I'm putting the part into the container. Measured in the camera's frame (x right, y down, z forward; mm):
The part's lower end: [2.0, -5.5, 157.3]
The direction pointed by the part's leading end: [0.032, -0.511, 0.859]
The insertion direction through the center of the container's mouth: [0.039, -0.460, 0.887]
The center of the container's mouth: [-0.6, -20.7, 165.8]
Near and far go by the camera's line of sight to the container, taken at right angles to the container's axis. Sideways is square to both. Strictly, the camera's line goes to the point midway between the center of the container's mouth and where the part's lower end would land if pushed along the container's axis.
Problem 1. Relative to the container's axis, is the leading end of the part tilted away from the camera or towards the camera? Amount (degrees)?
3 degrees towards
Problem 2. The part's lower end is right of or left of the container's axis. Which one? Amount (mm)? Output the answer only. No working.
3.9 mm right
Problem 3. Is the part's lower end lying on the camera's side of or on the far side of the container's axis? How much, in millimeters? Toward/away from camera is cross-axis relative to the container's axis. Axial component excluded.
9.3 mm to the far side
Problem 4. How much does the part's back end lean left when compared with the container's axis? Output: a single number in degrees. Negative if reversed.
-1
